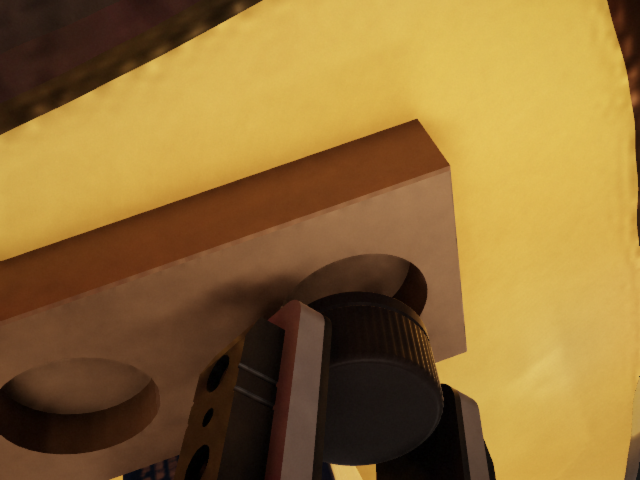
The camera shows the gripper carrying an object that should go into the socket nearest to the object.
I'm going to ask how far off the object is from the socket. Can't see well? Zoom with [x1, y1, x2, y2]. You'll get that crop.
[190, 120, 530, 460]
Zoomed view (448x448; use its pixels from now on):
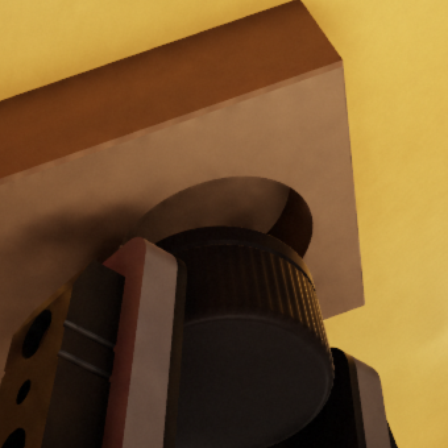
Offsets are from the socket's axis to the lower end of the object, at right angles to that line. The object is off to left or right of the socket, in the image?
Left
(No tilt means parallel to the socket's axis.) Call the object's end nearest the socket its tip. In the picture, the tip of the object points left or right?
right
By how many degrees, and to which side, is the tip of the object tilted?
10° to the right
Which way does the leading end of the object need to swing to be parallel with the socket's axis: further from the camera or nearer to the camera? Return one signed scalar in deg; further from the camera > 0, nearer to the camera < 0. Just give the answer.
-10
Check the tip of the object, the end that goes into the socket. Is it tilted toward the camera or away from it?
Away from it
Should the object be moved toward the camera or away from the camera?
toward the camera
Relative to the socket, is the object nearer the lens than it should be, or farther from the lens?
Farther
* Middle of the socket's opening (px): [215, 253]
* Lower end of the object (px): [214, 301]
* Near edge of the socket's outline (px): [190, 186]
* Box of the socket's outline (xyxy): [114, 176, 312, 320]
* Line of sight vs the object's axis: 45 degrees
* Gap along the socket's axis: 7.5 mm
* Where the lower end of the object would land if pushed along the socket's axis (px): [200, 264]
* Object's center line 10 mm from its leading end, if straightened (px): [234, 355]
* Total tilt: 14 degrees
